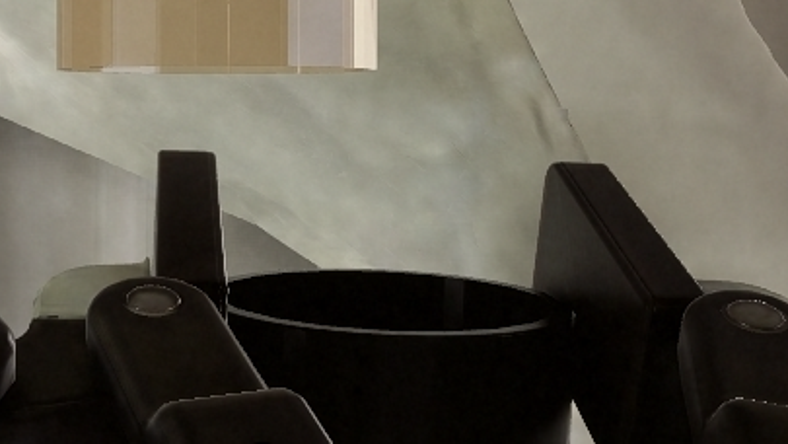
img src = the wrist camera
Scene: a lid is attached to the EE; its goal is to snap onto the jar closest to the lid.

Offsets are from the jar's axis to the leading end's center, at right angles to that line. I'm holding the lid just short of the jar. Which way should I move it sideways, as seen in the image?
Left.
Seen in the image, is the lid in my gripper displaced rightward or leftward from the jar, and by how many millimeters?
Rightward, 20.4 mm
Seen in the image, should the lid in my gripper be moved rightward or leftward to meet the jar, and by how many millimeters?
Leftward, 20.4 mm
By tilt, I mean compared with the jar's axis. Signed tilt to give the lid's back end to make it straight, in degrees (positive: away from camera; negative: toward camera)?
-2°
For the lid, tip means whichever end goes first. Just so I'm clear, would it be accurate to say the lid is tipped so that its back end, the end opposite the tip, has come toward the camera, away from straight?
No
